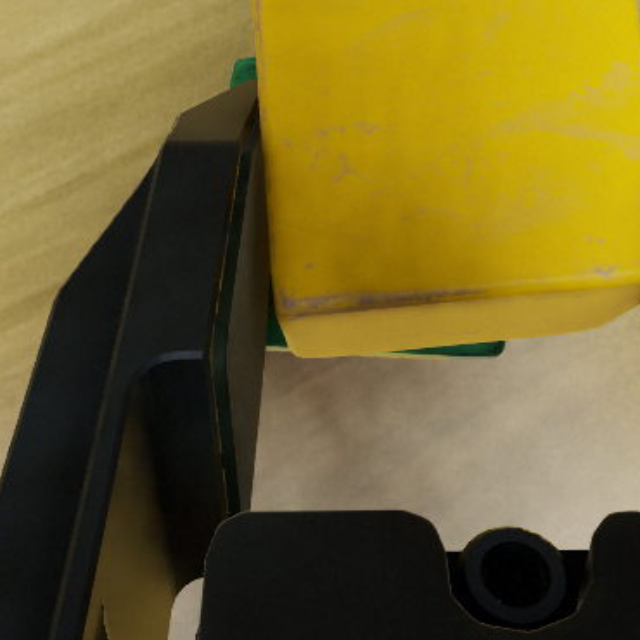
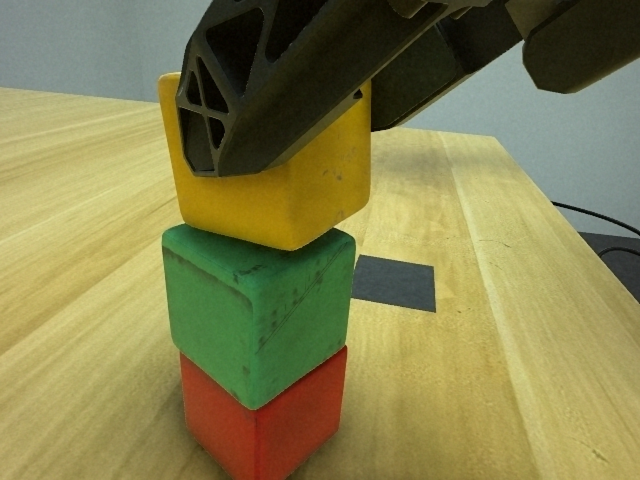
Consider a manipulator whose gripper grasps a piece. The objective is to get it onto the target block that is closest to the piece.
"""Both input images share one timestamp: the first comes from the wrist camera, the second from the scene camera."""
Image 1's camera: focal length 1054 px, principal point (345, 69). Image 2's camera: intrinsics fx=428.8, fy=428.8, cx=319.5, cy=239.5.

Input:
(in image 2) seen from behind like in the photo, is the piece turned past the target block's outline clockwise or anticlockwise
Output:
anticlockwise
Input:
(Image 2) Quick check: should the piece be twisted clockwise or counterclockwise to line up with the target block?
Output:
clockwise
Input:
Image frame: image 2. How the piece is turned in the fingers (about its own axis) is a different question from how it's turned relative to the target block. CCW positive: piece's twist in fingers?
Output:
+5°
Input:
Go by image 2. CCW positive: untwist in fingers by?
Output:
-5°
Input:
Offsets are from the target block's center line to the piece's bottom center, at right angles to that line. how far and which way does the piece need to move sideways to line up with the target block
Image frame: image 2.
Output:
5 mm left
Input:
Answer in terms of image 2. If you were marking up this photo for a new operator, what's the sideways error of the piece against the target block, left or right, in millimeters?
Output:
Right, 5 mm
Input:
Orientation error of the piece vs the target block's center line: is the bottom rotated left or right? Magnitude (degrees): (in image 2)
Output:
6 degrees right
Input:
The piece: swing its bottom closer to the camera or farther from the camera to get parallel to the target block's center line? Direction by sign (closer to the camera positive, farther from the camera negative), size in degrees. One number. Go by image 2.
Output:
-2
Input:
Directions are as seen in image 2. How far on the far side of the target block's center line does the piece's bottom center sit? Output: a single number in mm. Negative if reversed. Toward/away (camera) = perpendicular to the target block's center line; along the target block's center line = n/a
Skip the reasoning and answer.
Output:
6
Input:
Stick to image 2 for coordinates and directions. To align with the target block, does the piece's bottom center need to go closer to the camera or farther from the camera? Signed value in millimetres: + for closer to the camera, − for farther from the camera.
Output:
6
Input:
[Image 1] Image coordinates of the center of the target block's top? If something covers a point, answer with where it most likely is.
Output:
(366, 200)
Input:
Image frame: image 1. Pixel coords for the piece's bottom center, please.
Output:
(427, 195)
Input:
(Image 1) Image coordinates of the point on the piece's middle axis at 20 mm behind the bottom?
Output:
(441, 153)
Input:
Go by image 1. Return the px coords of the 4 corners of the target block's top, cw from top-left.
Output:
(231, 50), (512, 69), (510, 359), (206, 343)
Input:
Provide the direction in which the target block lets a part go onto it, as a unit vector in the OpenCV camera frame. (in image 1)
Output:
[-0.06, 0.27, 0.96]
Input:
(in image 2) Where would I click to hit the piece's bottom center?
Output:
(279, 215)
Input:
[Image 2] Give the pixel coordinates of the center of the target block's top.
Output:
(260, 232)
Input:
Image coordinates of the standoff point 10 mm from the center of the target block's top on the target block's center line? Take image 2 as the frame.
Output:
(260, 199)
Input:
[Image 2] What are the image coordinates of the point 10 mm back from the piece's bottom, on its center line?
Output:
(277, 182)
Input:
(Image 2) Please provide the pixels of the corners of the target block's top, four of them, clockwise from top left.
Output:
(157, 228), (266, 198), (360, 235), (252, 284)
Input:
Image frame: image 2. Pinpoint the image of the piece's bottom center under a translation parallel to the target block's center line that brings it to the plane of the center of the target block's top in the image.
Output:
(279, 224)
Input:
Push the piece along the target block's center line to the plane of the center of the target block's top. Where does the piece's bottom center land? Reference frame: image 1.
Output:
(424, 198)
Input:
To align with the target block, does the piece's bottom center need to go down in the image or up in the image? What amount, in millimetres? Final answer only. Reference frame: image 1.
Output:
0 mm
